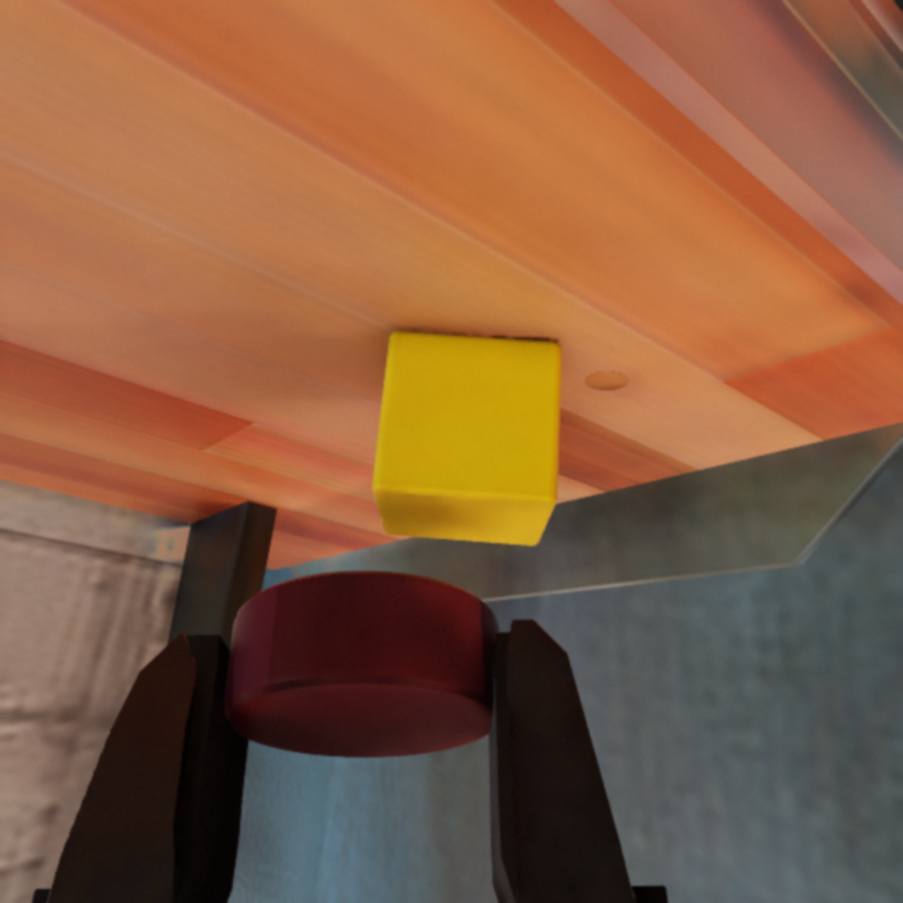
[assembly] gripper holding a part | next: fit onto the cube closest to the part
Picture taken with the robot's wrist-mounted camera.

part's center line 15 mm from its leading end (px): (365, 716)
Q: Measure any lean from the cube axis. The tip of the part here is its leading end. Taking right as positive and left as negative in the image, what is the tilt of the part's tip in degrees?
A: -5°
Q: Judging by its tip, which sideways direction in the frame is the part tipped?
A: Left
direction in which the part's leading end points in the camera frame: [-0.02, -0.83, 0.56]
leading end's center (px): (368, 622)
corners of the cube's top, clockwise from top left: (371, 490), (557, 504), (537, 547), (384, 535)
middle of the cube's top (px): (462, 521)
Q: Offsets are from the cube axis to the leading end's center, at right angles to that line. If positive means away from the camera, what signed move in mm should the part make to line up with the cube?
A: +3.4 mm
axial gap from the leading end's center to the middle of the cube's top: 19.2 mm
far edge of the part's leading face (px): (372, 665)
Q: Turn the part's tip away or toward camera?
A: toward
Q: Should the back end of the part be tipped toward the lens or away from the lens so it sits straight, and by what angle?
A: Away from the lens, 14°
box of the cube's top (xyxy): [371, 490, 557, 547]
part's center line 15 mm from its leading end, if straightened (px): (357, 719)
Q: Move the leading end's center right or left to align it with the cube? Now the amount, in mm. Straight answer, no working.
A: right, 14.2 mm
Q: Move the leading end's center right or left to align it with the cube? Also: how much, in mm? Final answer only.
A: right, 14.2 mm
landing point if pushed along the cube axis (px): (381, 509)
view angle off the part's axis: 68°
